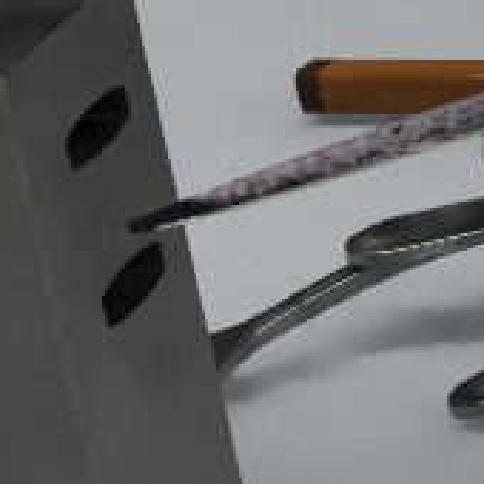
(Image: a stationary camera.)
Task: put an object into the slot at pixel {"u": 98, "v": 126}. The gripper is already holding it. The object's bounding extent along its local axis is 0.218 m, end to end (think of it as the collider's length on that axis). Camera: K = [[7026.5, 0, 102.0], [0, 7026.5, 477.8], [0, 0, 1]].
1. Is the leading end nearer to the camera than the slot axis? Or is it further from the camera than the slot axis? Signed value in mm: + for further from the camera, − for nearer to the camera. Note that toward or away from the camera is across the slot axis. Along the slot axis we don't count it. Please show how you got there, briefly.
Leading end at [126, 227], slot at [98, 126]
Gap along the axis ≈ 5.6 mm
Pushed straight in, it lands at [87, 230]
Its miss has a component of 19.3 px nearer to the camera
Scale that way ≈ 3.18 px/mm
Offset = 19.3 / 3.18 = 6.1 mm
So: -6.1

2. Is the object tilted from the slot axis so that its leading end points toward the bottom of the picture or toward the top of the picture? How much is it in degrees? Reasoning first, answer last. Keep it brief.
Leading end at [126, 227]
30 mm back along its center line: [324, 164]
If it were straight, that would be at [337, 210]
The difference has a component of 46.4 px toward the top of the picture
At about 7.74 px/mm, that's 46.4 / 7.74 = 6.0 mm
Its tail end leans asin(6.0 / 30) = 12° that way, so its leading end points toward the bottom of the picture
So: down, 12°

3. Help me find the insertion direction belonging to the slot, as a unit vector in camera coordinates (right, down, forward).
[-0.91, 0.06, 0.42]

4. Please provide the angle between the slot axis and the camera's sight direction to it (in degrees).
65°

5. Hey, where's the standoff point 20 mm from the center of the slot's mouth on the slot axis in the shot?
[236, 114]

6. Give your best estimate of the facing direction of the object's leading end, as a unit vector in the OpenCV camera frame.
[-0.85, 0.25, 0.46]
